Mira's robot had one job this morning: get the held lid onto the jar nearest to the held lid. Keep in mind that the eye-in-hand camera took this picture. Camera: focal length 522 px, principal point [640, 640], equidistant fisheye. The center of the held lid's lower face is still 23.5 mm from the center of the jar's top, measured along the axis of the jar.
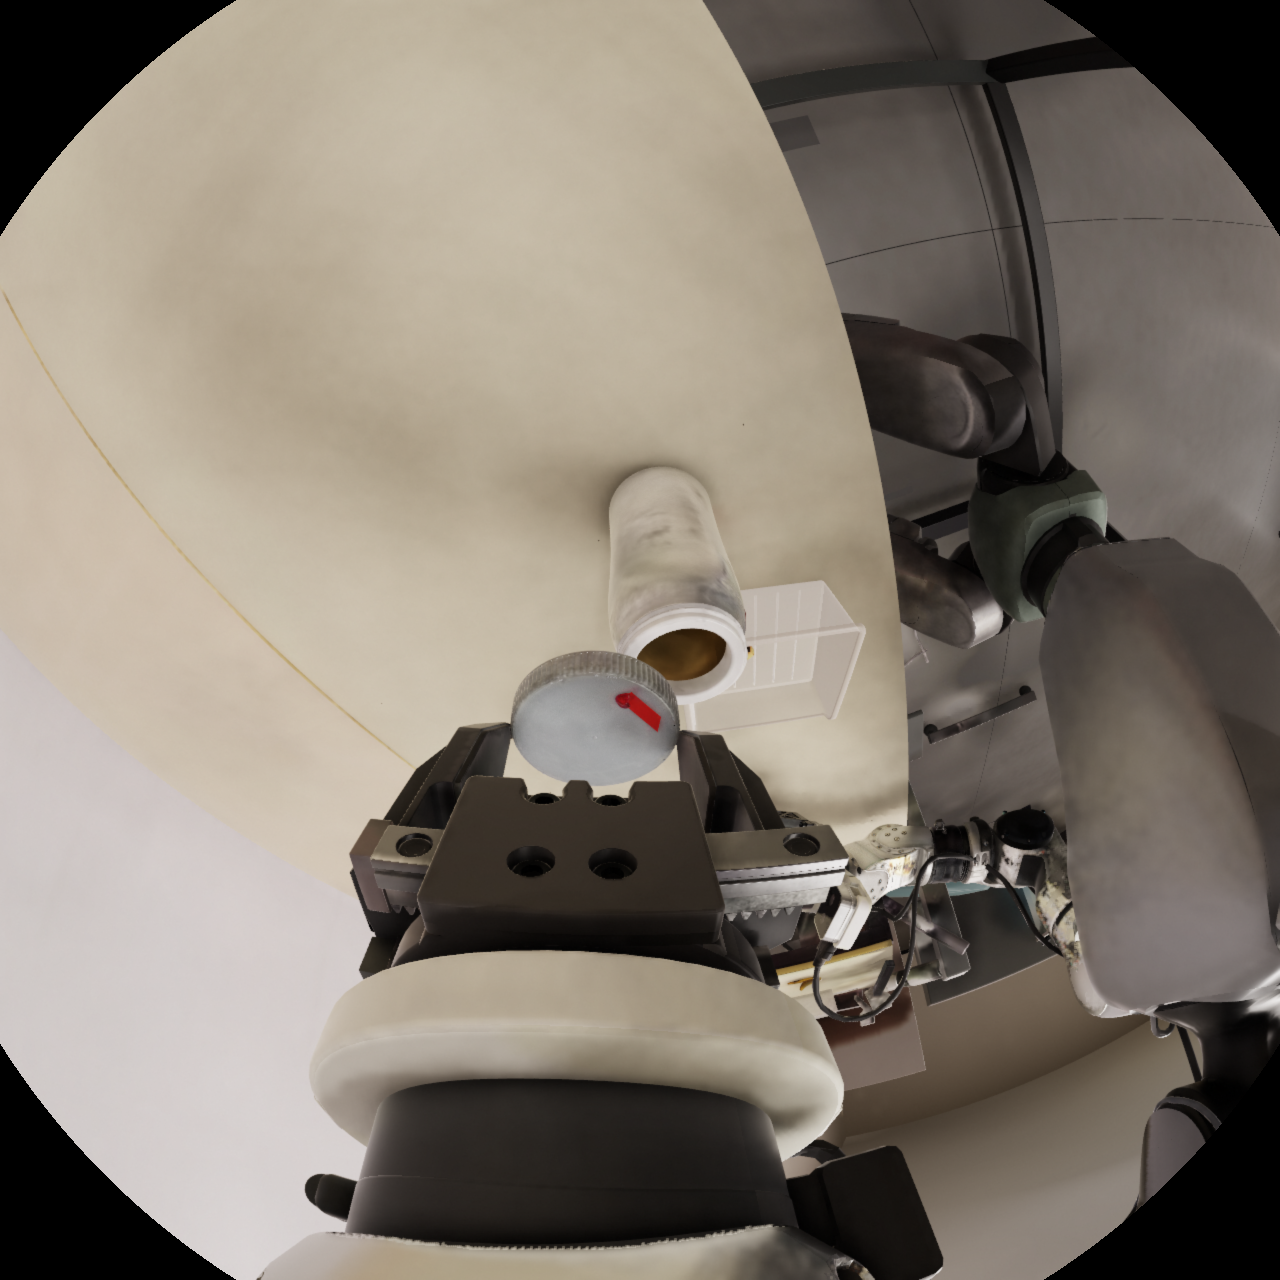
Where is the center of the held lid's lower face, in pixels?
[595, 714]
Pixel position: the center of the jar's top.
[683, 665]
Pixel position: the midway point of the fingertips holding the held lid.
[596, 728]
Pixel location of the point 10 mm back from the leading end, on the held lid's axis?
[594, 738]
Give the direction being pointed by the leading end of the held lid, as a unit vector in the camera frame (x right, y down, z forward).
[-0.05, -0.60, 0.80]
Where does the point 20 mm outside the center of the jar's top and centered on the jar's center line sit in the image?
[690, 710]
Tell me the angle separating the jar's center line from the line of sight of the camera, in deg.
46°
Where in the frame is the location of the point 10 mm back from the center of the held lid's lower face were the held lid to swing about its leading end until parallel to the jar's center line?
[595, 741]
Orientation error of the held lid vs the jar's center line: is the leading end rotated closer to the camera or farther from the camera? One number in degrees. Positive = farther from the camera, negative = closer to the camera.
6
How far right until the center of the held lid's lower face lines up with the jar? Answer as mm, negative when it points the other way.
29.6
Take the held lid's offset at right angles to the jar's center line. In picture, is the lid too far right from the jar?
No
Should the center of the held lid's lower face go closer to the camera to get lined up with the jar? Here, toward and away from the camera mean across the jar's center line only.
no
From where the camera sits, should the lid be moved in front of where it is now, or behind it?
behind
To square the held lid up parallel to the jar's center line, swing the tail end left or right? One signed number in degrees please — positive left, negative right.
1
